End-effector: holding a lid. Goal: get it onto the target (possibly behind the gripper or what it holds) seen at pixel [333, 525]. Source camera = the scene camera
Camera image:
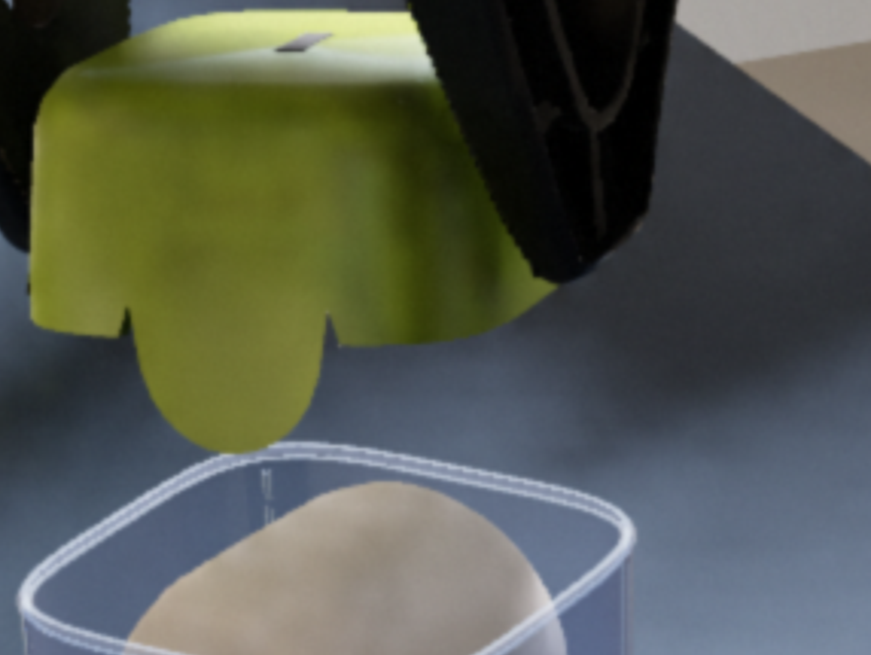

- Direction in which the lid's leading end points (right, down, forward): [0.03, 0.98, 0.21]
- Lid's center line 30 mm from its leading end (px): (304, 50)
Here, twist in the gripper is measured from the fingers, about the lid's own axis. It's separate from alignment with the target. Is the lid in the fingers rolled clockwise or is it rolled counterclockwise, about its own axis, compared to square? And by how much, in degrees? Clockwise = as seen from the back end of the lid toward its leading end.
Counterclockwise, 15°
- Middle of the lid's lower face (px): (315, 393)
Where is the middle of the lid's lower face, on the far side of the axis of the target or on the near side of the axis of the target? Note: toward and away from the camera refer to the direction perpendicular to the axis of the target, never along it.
Near side
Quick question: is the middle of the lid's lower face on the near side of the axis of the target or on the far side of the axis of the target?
Near side
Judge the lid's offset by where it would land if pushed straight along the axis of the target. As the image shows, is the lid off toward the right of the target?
No
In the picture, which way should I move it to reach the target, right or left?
right
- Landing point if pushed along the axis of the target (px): (324, 537)
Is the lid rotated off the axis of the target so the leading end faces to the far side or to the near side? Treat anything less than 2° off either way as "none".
Near side
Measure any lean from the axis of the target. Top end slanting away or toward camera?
away
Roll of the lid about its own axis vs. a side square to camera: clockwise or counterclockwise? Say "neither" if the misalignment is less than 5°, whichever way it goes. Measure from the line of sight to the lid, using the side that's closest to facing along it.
Clockwise
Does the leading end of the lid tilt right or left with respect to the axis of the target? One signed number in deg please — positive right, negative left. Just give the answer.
-1
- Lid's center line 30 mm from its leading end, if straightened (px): (296, 64)
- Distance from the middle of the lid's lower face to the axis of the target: 2.5 mm
